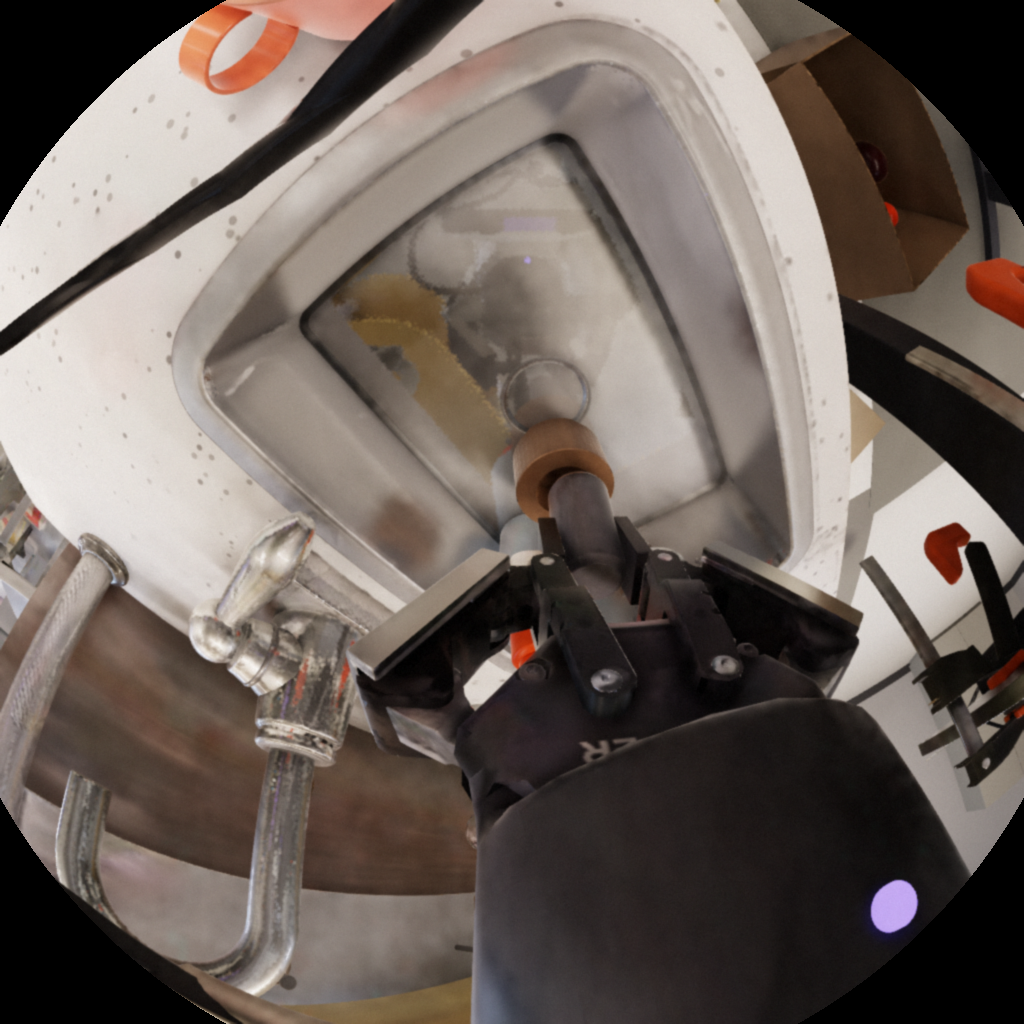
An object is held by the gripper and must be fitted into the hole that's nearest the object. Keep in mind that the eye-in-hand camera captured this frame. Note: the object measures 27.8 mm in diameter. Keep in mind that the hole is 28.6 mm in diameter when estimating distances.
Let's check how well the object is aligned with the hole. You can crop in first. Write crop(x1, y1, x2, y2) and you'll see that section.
crop(460, 400, 690, 630)
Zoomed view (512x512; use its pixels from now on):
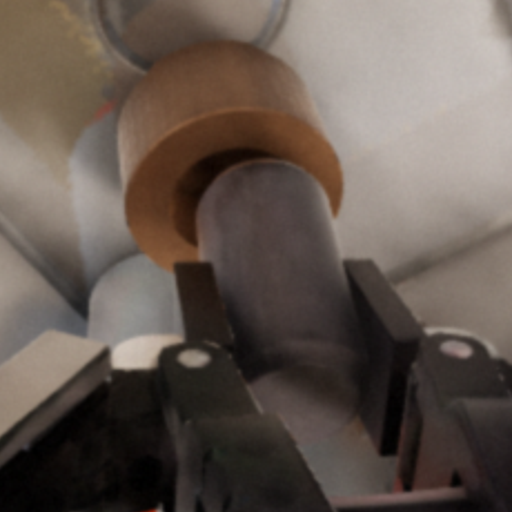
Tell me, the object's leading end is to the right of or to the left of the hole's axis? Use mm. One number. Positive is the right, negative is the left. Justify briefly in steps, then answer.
Leading end at (260, 203), hole at (236, 203)
Gap along the axis ≈ 1.9 mm
Pushed straight in, it lands at (259, 198)
Its miss has a component of 23.7 px to the right
Scale that way ≈ 4.71 px/mm
Offset = 23.7 / 4.71 = 5.0 mm
So: 5.0
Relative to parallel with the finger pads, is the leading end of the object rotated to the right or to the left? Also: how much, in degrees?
1 degree right
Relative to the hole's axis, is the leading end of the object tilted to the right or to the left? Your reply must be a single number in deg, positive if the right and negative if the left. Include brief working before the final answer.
Leading end at (260, 203)
50 mm back along its center line: (292, 389)
If it were straight, that would be at (310, 384)
The difference has a component of 18.5 px to the left
At about 5.85 px/mm, that's 18.5 / 5.85 = 3.2 mm
Its rear end leans asin(3.2 / 50) = 4° that way, so its leading end points to the right
So: 4
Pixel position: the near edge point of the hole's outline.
(221, 150)
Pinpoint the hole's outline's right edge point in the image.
(300, 186)
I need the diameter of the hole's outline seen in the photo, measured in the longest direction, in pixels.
134
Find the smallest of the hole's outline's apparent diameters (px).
104
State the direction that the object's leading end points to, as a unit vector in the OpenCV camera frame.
[0.01, -0.67, 0.74]
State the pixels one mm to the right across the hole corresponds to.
4.7
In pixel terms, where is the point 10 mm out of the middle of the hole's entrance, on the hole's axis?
(243, 233)
